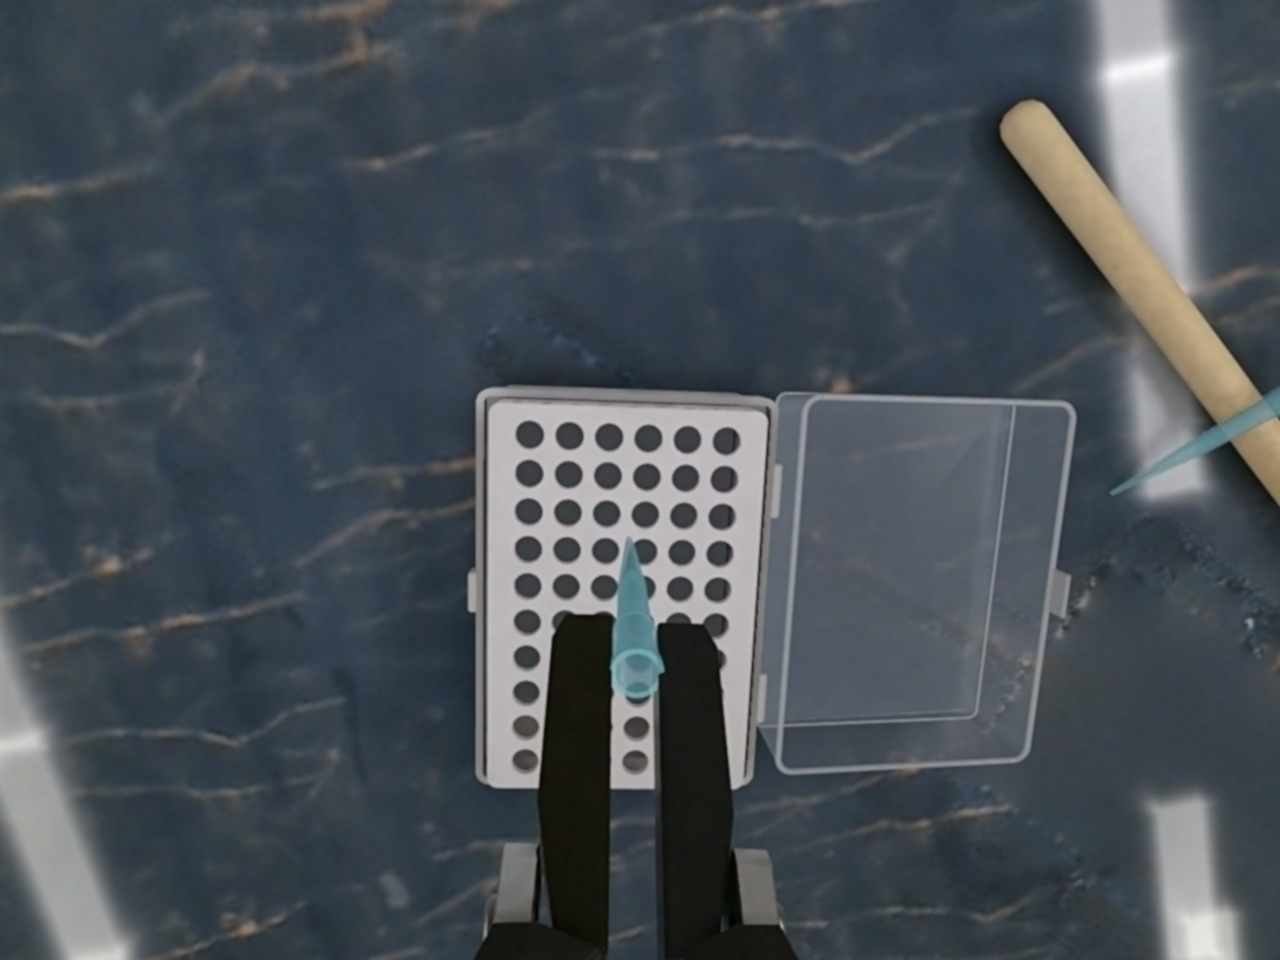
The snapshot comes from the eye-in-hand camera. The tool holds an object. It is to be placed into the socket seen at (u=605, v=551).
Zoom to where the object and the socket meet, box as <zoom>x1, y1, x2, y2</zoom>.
<zoom>520, 460, 670, 610</zoom>
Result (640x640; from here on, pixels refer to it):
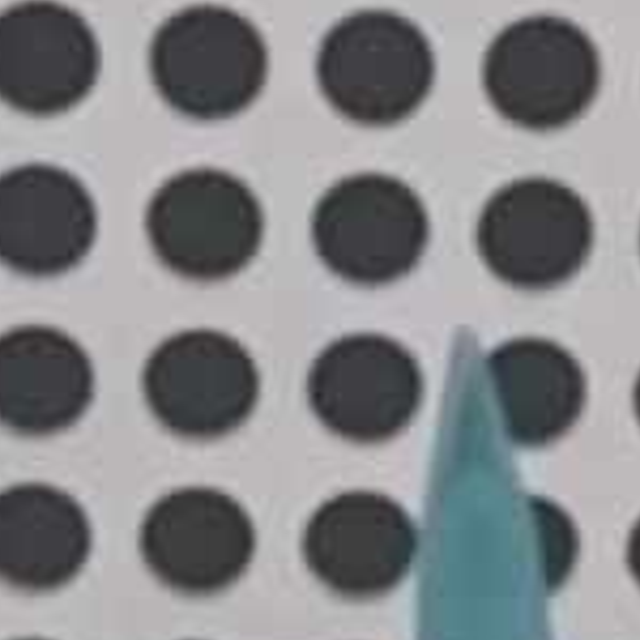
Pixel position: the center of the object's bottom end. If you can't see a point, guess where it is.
[465, 337]
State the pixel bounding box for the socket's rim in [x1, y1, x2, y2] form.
[305, 332, 425, 448]
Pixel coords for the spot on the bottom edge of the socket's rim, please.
[365, 449]
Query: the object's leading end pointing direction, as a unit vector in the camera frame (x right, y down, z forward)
[-0.03, -0.25, 0.97]
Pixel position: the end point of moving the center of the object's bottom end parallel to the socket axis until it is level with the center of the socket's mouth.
[459, 291]
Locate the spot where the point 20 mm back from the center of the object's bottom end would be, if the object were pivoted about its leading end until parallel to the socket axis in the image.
[478, 429]
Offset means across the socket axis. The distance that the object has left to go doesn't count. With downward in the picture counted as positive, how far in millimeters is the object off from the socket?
-6.5 mm
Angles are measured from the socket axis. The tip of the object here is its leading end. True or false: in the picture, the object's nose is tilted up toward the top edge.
True
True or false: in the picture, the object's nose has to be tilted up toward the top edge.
False
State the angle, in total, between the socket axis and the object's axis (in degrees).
5
